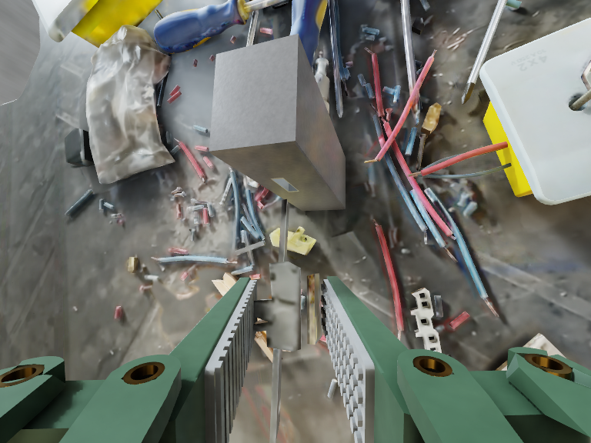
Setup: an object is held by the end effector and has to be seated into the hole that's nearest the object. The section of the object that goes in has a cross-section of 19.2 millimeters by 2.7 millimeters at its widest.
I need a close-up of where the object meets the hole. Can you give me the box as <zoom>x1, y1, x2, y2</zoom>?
<zoom>140, 130, 390, 380</zoom>
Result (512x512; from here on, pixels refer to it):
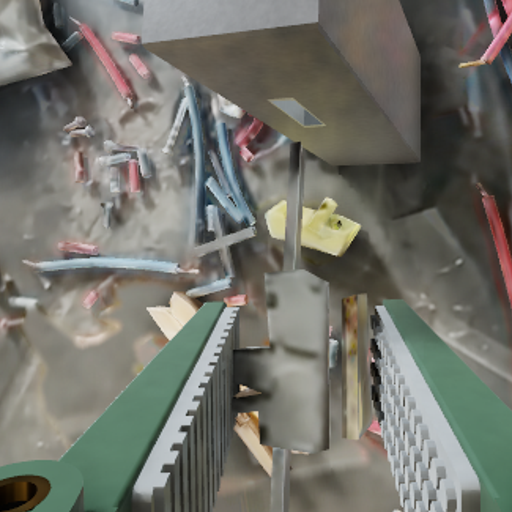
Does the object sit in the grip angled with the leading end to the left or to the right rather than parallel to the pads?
right
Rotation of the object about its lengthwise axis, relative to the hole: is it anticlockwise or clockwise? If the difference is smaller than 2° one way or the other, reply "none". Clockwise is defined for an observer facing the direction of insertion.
clockwise
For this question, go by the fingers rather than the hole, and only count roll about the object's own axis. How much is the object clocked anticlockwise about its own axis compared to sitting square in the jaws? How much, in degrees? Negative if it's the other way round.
3
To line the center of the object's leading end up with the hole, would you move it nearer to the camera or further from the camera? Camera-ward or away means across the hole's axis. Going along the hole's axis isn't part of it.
nearer
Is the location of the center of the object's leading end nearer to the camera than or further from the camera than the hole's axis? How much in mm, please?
5.1 mm further
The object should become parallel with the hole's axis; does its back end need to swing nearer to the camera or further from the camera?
further
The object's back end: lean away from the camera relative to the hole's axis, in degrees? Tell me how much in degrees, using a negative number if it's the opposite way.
-7
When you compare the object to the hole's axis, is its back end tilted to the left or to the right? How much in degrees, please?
0°
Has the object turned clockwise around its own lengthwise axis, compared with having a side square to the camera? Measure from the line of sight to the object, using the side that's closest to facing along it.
no
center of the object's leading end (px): (298, 154)
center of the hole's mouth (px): (299, 113)
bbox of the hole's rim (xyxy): [271, 100, 321, 125]
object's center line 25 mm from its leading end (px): (295, 254)
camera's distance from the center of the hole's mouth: 13.4 cm
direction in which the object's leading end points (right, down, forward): [0.02, -0.97, 0.26]
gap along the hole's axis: 8.8 mm
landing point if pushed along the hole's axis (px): (299, 119)
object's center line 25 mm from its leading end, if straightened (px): (295, 255)
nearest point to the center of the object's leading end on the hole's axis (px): (298, 149)
